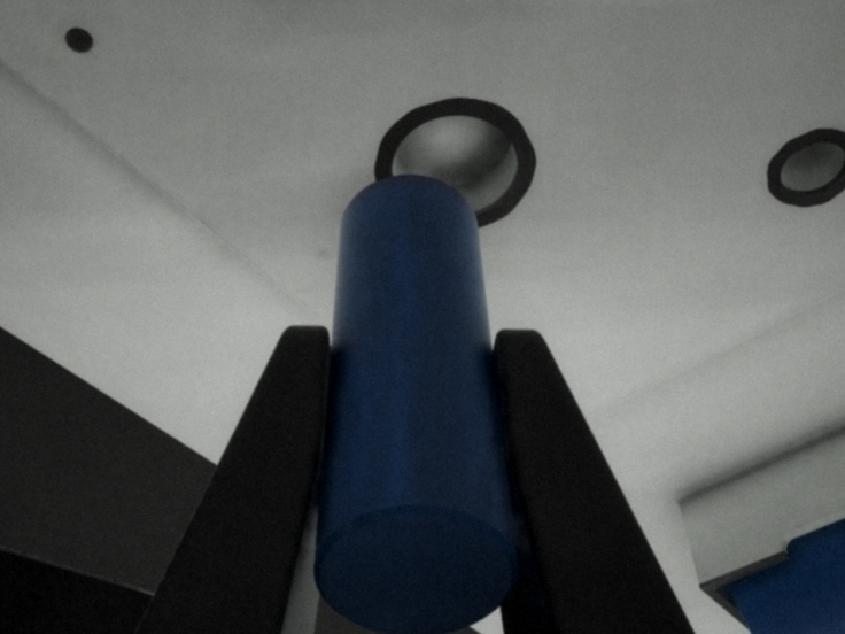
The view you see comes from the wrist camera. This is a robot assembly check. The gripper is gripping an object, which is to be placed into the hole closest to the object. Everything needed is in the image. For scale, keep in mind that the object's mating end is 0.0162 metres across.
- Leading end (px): x=409, y=232
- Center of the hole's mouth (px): x=454, y=169
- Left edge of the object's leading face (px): x=340, y=236
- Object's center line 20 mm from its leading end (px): x=410, y=339
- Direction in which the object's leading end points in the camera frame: [-0.01, -0.62, 0.79]
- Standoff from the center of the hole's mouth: 21.3 mm
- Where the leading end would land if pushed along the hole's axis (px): x=405, y=131

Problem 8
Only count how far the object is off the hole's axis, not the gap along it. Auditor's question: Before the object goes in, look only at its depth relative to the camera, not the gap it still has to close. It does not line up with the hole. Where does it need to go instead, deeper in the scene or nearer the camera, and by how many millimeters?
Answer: Deeper in the scene, 6.7 mm

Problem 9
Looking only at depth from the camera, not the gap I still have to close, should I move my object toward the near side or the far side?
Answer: Toward the far side.

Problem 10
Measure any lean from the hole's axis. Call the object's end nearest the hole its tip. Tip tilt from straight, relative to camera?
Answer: 6° away from the camera.

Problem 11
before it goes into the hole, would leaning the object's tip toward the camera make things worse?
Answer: no
